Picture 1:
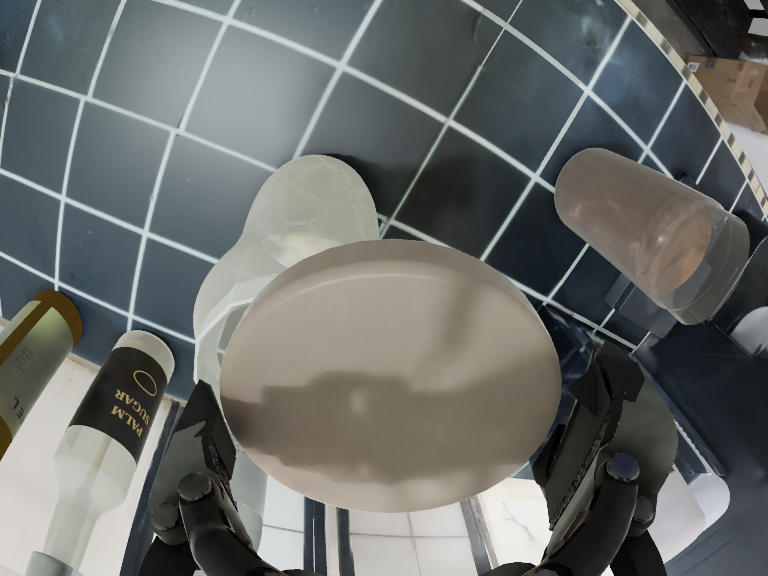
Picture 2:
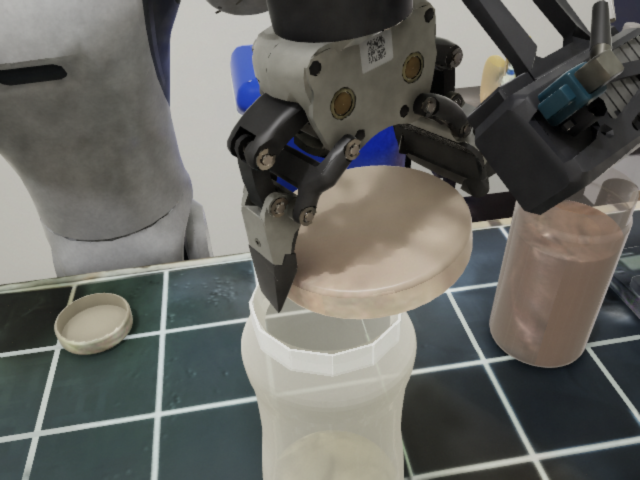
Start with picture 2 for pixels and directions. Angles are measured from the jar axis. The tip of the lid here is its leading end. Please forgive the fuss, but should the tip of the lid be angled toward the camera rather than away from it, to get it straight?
Yes
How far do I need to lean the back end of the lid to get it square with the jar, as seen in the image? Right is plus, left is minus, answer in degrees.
7.3°
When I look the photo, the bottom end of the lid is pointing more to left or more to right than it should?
right
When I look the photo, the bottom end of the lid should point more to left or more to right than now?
left
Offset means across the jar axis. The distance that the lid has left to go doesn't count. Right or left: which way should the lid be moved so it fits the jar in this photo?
left
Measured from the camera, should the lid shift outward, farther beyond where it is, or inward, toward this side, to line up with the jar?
Inward
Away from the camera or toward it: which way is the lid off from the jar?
away
